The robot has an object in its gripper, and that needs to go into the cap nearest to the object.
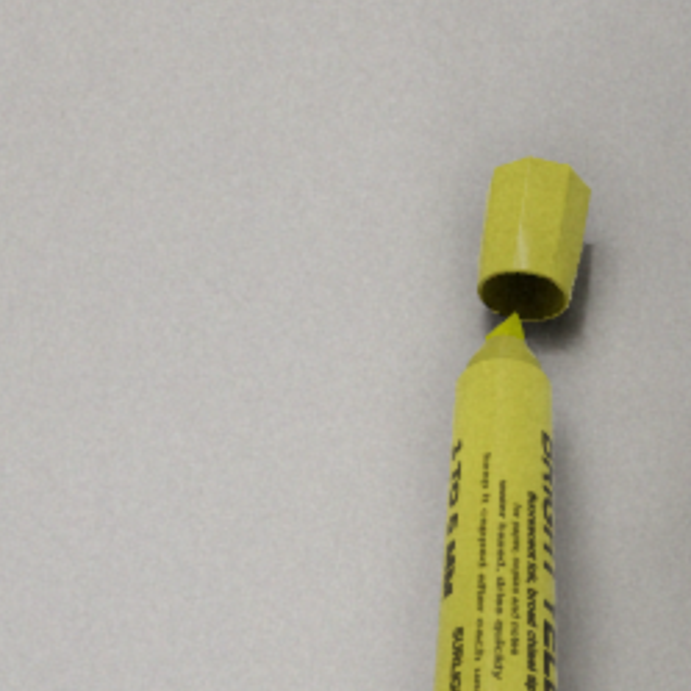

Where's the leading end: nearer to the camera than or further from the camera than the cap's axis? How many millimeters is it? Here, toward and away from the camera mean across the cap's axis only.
0 mm
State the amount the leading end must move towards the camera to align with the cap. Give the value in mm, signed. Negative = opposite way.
0
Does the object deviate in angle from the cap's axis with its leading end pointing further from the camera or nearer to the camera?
Further
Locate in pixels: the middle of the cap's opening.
[523, 296]
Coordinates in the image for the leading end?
[508, 318]
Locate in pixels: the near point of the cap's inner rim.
[526, 272]
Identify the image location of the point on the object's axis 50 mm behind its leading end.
[501, 566]
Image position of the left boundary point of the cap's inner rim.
[480, 290]
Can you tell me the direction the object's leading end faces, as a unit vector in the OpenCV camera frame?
[0.02, -0.77, 0.64]
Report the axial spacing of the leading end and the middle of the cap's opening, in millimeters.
5 mm
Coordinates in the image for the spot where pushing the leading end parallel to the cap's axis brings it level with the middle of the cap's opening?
[511, 296]
